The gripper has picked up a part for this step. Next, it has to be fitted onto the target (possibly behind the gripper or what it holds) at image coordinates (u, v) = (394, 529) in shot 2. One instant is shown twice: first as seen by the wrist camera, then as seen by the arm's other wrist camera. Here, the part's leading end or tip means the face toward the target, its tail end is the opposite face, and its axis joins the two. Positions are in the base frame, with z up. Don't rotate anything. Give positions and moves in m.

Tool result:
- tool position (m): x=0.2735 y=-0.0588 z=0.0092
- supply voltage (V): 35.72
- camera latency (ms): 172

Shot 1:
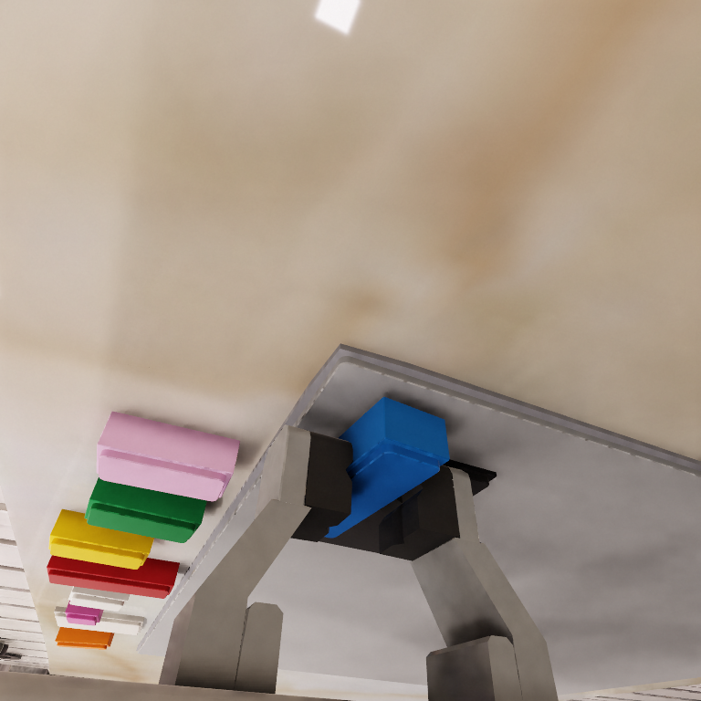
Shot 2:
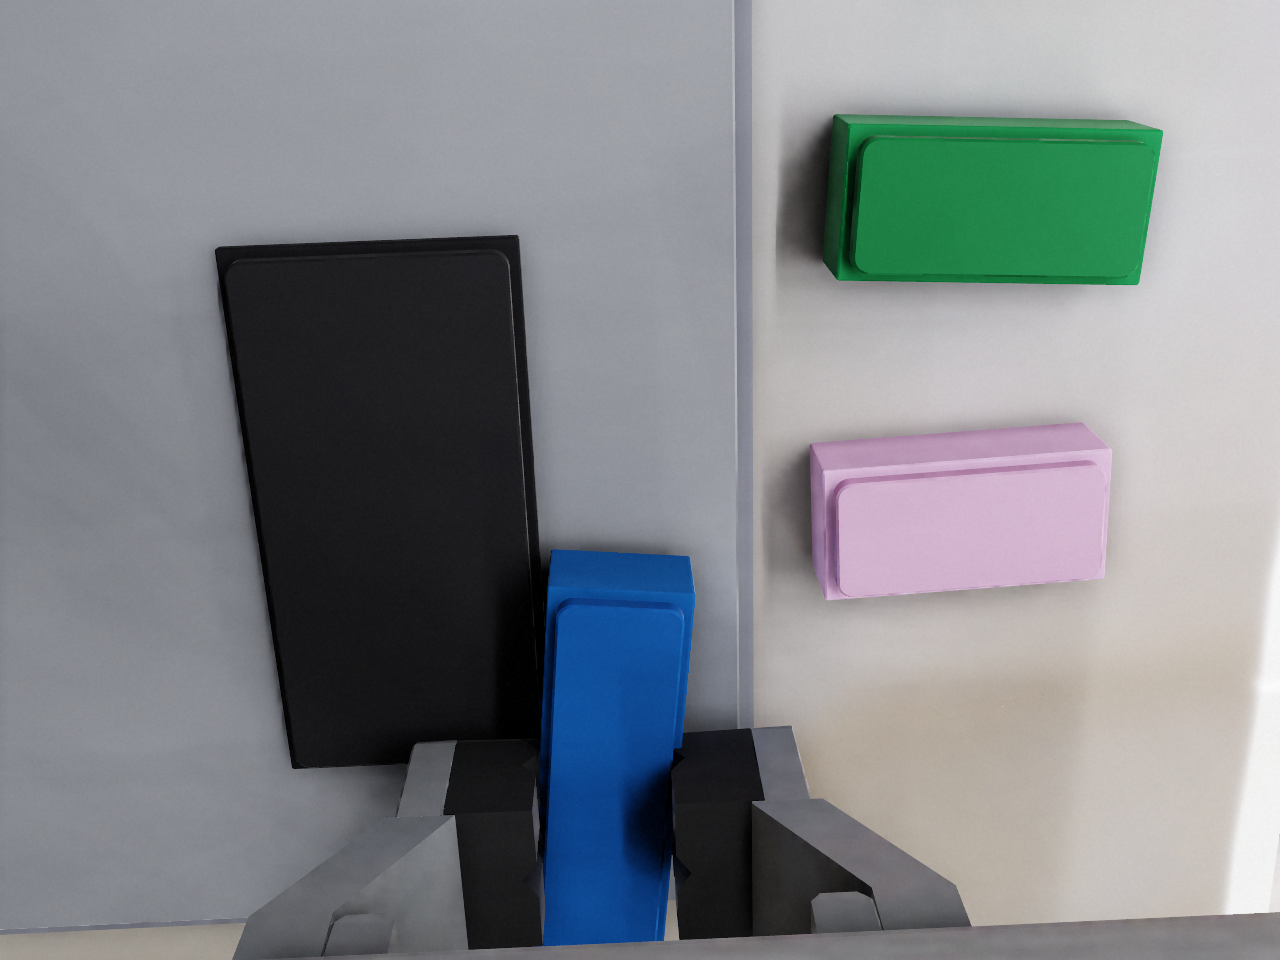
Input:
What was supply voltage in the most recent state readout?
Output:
35.72 V

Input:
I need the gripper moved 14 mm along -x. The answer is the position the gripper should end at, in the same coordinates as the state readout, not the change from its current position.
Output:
x=0.2595 y=-0.0588 z=0.0092
